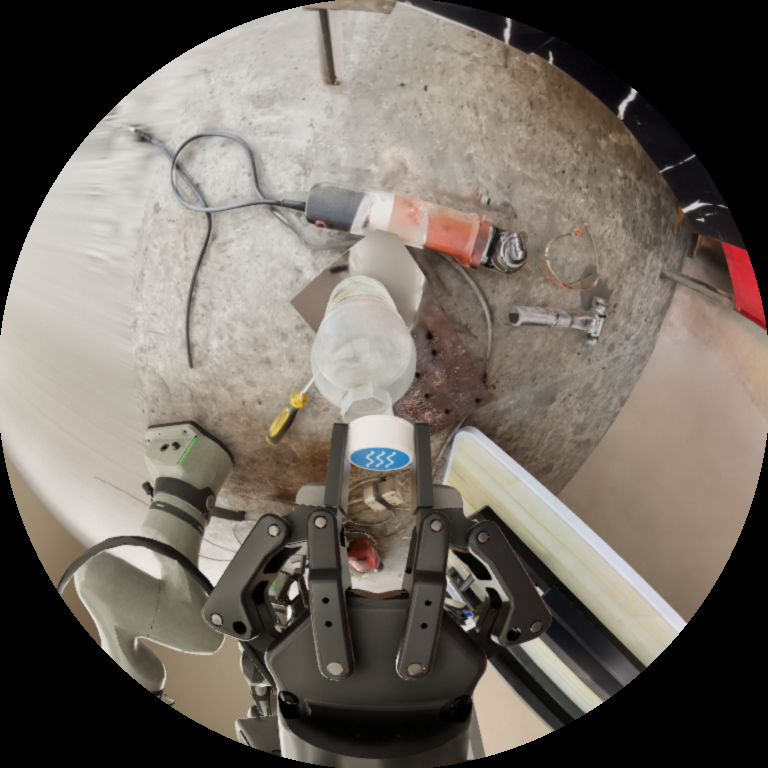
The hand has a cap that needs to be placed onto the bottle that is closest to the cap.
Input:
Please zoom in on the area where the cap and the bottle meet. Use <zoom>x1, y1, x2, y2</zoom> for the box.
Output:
<zoom>320, 360, 440, 480</zoom>
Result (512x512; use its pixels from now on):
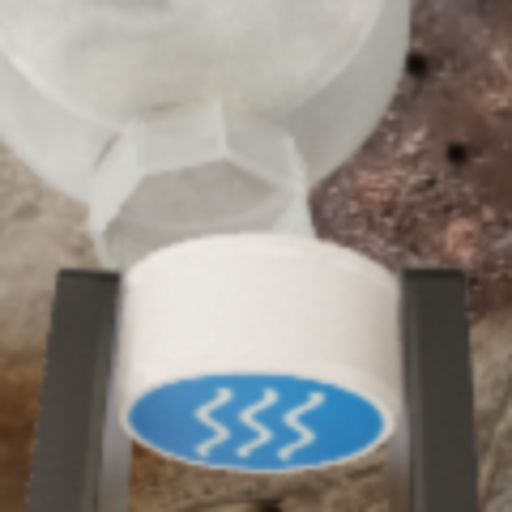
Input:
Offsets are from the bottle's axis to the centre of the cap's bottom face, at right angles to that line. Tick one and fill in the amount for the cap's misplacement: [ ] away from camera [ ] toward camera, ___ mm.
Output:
Away from camera, 5 mm
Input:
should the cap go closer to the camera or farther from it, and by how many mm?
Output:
closer to the camera, 5 mm
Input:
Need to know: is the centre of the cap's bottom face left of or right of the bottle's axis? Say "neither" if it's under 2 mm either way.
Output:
Right
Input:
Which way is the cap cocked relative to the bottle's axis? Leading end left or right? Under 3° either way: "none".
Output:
Right
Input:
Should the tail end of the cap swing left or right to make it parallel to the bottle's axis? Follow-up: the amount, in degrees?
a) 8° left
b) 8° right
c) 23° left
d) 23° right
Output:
b
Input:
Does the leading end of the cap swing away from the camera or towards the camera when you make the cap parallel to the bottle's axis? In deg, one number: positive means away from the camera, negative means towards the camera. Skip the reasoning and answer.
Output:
19
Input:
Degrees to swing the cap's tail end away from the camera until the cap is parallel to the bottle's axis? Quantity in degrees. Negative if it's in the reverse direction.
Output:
-19
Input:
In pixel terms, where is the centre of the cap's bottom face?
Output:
(261, 309)
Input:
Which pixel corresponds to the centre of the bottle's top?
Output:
(204, 243)
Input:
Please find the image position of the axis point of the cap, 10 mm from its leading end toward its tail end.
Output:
(258, 391)
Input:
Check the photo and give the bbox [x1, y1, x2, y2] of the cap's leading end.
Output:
[118, 233, 404, 369]
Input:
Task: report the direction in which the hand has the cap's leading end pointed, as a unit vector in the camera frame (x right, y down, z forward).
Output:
[0.02, -0.78, 0.62]
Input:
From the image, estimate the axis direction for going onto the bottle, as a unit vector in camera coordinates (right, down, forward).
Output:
[-0.11, -0.52, 0.85]
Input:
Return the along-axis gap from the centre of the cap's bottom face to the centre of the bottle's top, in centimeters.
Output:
0.7
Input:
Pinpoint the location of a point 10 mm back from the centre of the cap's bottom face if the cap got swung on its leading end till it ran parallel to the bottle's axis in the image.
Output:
(270, 372)
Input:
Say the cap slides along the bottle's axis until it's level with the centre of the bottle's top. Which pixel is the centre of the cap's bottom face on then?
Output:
(255, 268)
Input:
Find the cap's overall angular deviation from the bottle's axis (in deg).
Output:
21
